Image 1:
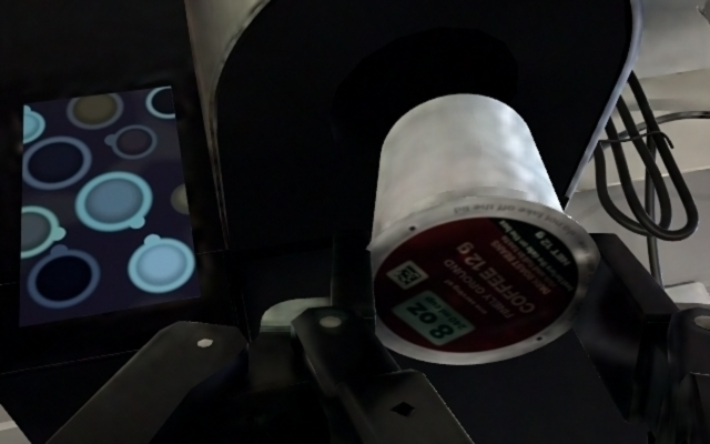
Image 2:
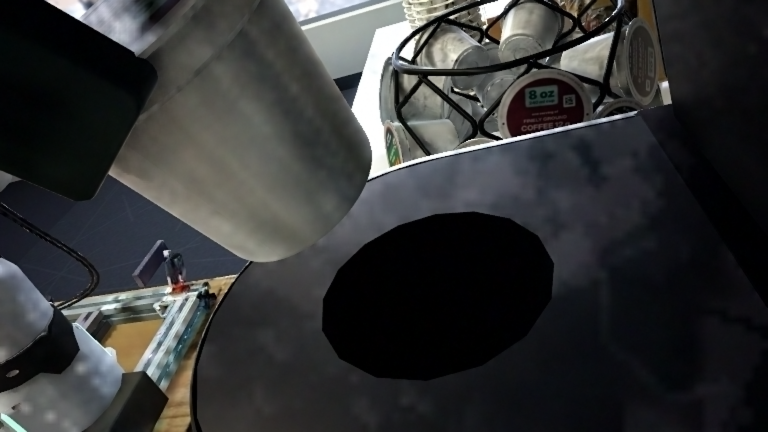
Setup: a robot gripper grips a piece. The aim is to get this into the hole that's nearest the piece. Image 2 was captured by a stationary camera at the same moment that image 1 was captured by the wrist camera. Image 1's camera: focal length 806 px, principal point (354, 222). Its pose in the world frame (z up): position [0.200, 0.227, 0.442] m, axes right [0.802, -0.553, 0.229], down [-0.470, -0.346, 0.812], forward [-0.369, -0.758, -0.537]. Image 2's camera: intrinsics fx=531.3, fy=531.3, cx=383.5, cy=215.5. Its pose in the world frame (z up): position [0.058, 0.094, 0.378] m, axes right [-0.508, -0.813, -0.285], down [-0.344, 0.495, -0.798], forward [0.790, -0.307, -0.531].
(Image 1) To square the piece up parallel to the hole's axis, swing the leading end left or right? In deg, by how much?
left, 8°
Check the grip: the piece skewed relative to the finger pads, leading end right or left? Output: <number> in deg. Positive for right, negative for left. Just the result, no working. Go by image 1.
1
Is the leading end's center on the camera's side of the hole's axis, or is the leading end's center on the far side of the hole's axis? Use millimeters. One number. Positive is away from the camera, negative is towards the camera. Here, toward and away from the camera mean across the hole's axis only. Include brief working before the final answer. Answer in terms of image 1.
Image 1: leading end at (455, 151), hole at (424, 101)
Image 2: leading end at (301, 193), hole at (431, 283)
Let g be the gap along the axis, d the offset away from image 1's camera, and s the offset to the right in image 1
s ≈ 2.9 mm
In image 1 it looks 13.8 mm out along the axis: 0.78 g + 0.63 d = 13.8
In image 2 it looks -19.6 mm across the axis (right is positive): 0.99 d - 0.14 s = -19.6
Solving: g = 33.4 mm, d = -19.4 mm
=> -19.4
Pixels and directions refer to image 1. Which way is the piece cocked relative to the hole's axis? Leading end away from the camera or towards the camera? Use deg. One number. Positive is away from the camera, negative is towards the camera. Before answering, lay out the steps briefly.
If it were straight, the piece would be seen about 55° from end-on
It's seen about 39° from end-on
Its back end leans 55 - 39 = 16° towards the camera, so its leading end points away from the camera
=> 16
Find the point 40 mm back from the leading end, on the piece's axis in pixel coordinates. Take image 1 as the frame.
(471, 272)
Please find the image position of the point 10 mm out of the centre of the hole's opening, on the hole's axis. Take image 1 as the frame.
(434, 127)
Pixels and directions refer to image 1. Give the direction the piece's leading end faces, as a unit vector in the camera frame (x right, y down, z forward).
[0.00, -0.69, 0.72]
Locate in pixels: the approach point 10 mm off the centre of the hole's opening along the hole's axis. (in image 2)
(421, 251)
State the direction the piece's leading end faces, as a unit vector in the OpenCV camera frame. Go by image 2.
[0.49, 0.58, 0.65]
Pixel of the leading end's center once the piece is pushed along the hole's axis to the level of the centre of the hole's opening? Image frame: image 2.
(353, 307)
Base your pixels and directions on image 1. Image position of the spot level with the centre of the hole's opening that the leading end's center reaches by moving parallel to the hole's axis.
(417, 54)
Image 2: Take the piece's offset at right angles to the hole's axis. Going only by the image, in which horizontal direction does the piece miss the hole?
Leftward
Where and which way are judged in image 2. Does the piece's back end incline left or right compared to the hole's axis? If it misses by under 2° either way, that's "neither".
left
